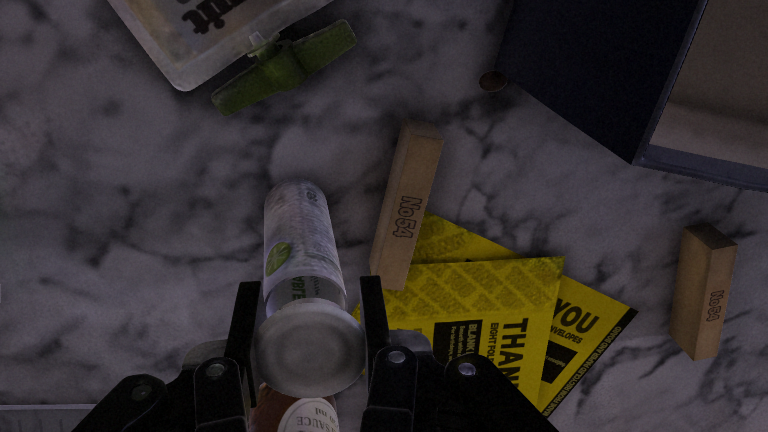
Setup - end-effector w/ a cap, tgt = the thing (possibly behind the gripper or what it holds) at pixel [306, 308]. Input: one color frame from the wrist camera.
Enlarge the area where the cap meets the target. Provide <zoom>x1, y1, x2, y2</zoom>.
<zoom>190, 150, 420, 380</zoom>
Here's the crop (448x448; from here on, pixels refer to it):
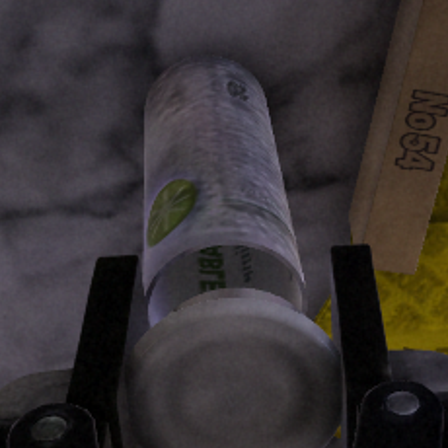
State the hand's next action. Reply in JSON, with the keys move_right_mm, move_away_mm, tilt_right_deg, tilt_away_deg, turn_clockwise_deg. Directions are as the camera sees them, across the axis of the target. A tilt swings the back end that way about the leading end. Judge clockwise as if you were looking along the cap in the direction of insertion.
{"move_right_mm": -0.9, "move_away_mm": 6.9, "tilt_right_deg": 4, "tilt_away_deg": 0, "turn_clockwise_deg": 0}
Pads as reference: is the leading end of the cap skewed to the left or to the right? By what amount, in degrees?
0 degrees
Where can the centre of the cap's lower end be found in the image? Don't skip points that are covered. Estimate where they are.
[235, 357]
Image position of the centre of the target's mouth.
[226, 309]
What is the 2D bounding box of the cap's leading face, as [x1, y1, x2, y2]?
[150, 287, 320, 422]
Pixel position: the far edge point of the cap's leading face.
[242, 422]
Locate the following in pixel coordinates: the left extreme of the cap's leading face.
[150, 363]
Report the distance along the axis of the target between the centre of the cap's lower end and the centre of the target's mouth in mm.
23 mm
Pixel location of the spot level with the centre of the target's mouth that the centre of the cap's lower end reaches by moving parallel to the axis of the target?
[227, 277]
